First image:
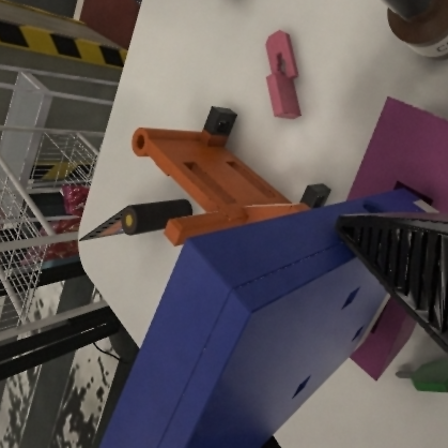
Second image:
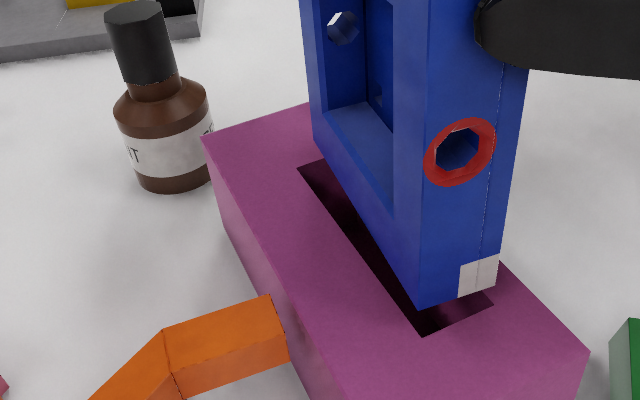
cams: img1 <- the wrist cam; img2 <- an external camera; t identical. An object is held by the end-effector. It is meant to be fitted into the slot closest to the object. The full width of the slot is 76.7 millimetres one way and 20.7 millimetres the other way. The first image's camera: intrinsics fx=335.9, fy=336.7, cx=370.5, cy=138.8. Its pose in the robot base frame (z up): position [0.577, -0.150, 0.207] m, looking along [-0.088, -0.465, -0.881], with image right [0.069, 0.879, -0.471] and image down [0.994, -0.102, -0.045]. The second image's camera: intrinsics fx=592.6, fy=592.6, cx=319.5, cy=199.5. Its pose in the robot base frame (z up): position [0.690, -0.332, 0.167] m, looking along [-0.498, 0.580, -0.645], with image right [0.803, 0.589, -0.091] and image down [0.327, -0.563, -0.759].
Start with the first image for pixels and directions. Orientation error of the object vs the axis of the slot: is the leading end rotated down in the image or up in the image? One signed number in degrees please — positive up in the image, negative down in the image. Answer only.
0
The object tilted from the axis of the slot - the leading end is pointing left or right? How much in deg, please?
1° left
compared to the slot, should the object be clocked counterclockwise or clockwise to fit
counterclockwise
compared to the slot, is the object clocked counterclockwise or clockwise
clockwise
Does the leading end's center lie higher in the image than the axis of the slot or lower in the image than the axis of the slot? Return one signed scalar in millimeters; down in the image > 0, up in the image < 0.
1.3
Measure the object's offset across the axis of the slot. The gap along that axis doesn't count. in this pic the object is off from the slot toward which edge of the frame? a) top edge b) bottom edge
b
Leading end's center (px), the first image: [383, 266]
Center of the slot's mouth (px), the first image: [385, 258]
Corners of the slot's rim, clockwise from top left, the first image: [397, 180], [433, 200], [373, 334], [342, 309]
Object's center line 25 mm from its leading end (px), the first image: [357, 283]
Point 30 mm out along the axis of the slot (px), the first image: [354, 276]
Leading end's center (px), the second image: [389, 201]
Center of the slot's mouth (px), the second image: [380, 226]
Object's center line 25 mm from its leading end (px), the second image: [389, 125]
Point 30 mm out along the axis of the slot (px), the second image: [377, 139]
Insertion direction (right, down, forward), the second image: [0.09, 0.76, 0.64]
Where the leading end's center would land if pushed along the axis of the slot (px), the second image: [390, 222]
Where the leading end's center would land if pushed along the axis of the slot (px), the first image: [390, 261]
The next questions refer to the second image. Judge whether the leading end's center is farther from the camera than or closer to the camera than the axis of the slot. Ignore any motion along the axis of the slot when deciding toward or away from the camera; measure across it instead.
Farther
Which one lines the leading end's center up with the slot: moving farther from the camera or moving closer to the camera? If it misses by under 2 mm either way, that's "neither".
neither
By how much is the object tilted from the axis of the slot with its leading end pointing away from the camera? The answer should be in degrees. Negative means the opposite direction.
0
